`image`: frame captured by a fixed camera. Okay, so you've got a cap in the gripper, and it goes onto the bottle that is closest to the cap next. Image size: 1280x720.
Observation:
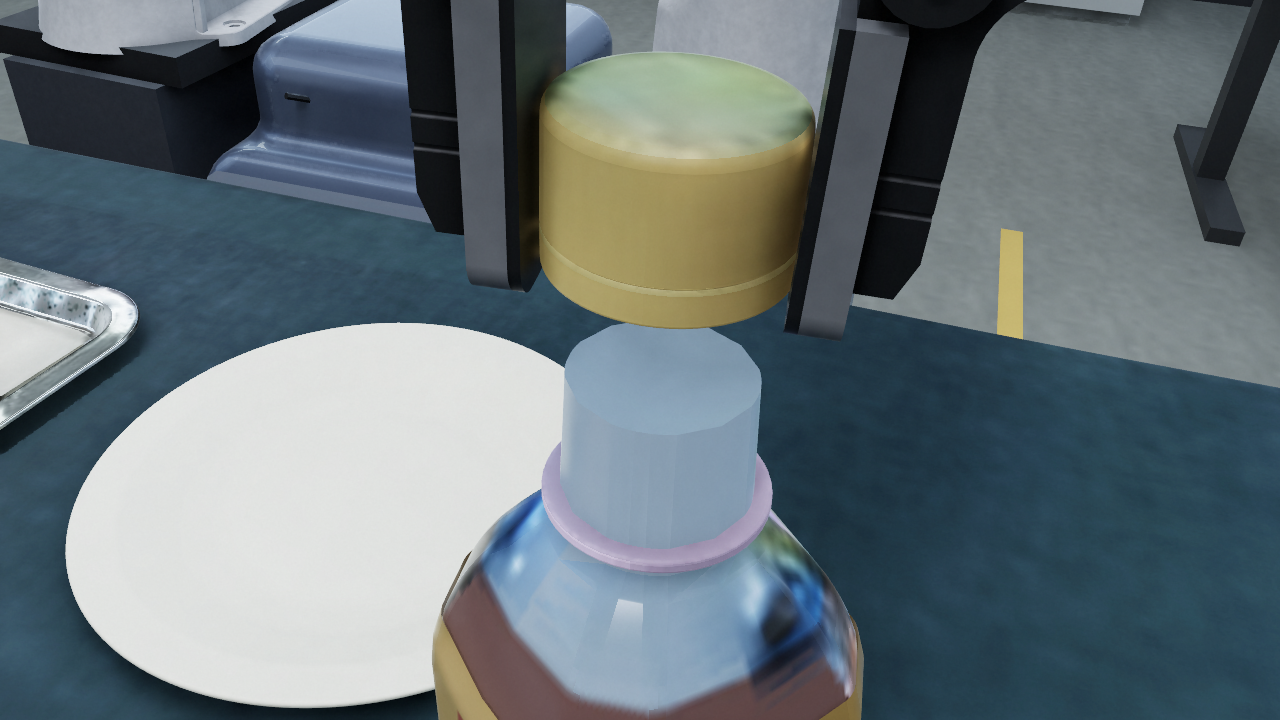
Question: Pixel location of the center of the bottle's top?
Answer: (663, 372)

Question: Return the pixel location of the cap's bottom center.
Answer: (668, 258)

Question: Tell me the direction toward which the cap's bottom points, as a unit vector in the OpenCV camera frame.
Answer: [-0.05, 0.81, 0.59]

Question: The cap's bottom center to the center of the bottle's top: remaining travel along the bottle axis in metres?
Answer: 0.0192 m

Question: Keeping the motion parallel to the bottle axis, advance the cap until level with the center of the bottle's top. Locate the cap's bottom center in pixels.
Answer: (660, 381)

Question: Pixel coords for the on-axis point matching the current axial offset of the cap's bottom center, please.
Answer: (671, 249)

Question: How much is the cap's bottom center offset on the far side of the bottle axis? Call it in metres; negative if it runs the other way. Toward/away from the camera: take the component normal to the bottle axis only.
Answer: -0.0021

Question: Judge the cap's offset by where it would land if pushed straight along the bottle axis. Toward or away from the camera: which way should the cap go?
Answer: Away from the camera

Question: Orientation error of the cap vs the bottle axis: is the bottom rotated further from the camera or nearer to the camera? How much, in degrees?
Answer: further, 1°

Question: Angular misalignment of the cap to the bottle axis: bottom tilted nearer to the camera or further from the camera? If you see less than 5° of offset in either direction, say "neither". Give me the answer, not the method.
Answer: neither

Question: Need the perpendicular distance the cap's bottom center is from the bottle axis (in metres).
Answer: 0.0021 m
